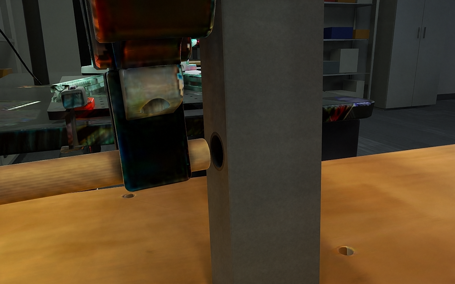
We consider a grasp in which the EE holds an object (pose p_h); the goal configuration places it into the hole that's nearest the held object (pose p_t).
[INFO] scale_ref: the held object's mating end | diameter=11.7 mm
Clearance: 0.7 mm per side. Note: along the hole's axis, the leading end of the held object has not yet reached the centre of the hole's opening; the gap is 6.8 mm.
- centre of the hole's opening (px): (216, 151)
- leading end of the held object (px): (205, 153)
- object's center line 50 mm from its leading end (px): (56, 177)
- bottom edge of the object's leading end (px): (208, 169)
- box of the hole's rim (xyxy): [211, 135, 223, 167]
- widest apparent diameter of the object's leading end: 31 px
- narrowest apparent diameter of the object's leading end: 9 px
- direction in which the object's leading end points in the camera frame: [0.92, -0.14, 0.36]
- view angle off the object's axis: 73 degrees
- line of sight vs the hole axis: 70 degrees
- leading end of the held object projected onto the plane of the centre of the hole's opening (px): (222, 151)
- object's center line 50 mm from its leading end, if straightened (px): (56, 173)
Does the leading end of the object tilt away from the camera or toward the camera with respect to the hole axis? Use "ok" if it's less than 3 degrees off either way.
ok
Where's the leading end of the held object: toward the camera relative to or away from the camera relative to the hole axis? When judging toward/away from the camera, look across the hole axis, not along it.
toward
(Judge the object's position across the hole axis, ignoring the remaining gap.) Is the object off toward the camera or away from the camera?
toward the camera
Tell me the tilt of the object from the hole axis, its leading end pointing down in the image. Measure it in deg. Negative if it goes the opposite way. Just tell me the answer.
-1
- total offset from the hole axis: 0.0063 m
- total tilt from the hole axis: 2 degrees
